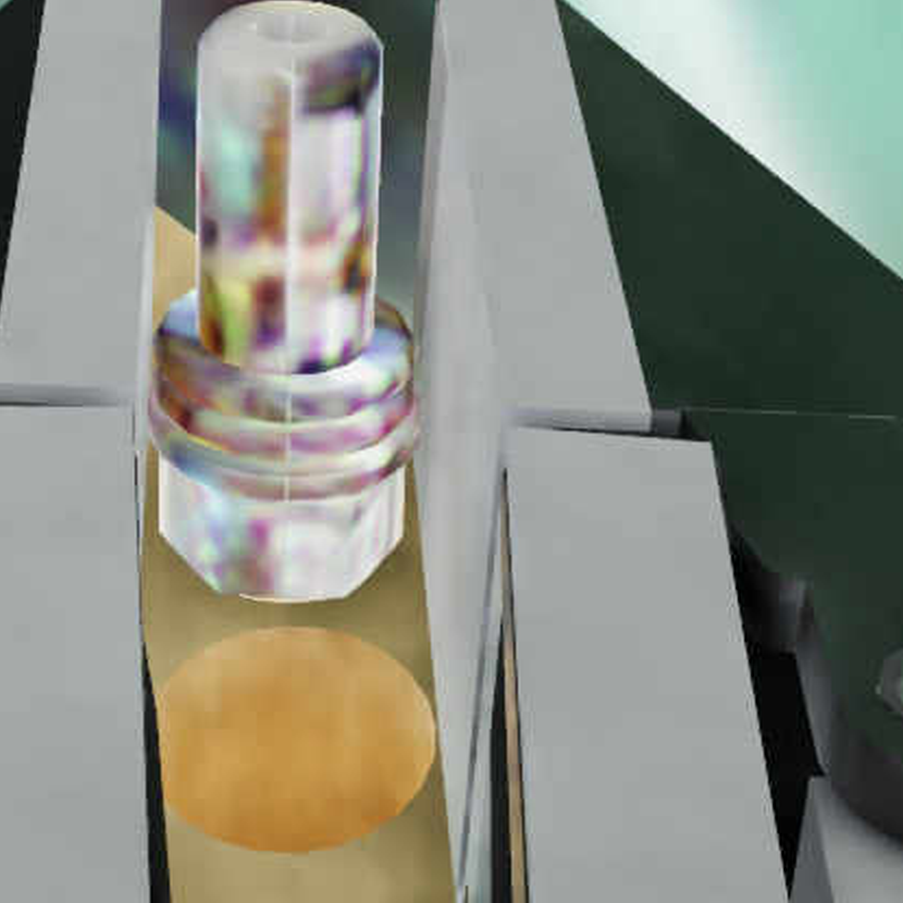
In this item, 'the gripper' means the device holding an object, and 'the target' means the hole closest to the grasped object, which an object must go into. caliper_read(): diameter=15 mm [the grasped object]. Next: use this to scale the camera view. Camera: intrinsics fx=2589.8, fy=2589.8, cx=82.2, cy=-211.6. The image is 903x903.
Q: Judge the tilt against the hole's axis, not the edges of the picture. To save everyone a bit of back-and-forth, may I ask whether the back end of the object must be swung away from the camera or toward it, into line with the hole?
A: Toward

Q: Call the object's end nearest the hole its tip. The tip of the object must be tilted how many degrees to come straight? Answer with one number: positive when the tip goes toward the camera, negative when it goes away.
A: -10°

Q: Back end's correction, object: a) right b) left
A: b

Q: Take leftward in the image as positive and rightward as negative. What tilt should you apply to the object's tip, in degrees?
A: -5°

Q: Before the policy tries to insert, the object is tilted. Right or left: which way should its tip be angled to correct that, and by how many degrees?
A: Right, 5 degrees

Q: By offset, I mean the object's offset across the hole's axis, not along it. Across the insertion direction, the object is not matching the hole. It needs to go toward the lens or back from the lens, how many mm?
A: Toward the lens, 4.6 mm.
